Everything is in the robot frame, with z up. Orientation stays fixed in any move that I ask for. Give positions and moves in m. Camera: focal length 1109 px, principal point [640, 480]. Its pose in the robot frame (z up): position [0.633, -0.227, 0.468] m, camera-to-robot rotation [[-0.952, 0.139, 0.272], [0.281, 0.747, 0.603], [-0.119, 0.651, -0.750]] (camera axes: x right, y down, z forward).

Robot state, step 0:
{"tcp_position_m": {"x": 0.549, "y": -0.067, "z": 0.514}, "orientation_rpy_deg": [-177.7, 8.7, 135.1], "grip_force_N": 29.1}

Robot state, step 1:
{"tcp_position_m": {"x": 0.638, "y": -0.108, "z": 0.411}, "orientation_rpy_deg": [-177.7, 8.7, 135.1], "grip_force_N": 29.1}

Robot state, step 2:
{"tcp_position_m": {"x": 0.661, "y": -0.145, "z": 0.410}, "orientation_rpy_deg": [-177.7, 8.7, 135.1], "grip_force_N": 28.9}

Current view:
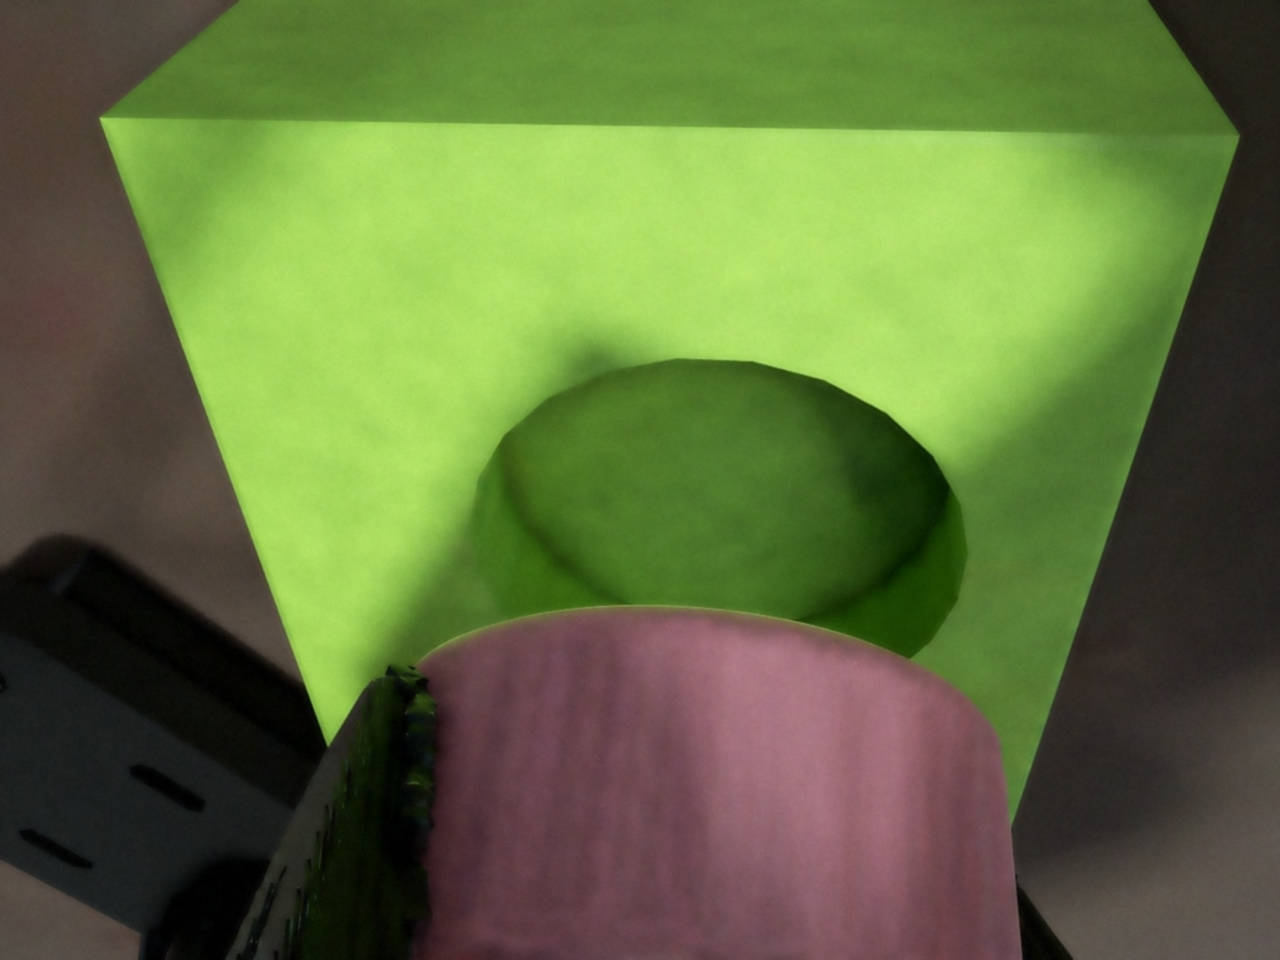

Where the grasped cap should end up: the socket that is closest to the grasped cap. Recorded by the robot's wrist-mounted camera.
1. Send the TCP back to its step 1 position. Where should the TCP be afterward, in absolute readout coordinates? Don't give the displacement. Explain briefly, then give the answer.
Now at {"x": 0.661, "y": -0.145, "z": 0.410}
Move by {"x": -0.023, "y": 0.037, "z": 0.001}
x: 0.661 - 0.023 = 0.638
y: -0.145 + 0.037 = -0.108
z: 0.410 + 0.001 = 0.411
Final answer: {"x": 0.638, "y": -0.108, "z": 0.411}
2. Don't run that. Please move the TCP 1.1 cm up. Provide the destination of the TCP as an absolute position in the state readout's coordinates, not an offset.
{"x": 0.661, "y": -0.145, "z": 0.421}
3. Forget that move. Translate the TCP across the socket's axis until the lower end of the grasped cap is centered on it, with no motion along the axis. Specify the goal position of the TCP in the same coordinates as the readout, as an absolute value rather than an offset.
{"x": 0.662, "y": -0.140, "z": 0.410}
